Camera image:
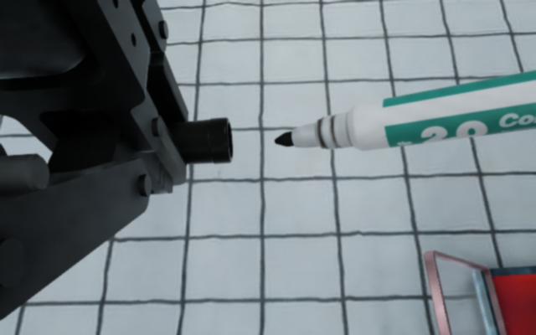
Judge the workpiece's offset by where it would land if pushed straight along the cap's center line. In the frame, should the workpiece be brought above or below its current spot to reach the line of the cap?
Above
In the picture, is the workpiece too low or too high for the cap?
It's too low in the picture.
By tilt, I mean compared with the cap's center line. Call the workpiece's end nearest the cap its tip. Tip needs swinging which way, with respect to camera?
Toward the camera.
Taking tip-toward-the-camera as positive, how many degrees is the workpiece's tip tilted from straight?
-24 degrees
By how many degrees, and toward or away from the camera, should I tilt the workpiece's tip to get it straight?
24 degrees, toward the camera.
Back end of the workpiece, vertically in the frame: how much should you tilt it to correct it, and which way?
5°, down
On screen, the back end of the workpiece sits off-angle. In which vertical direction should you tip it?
Down
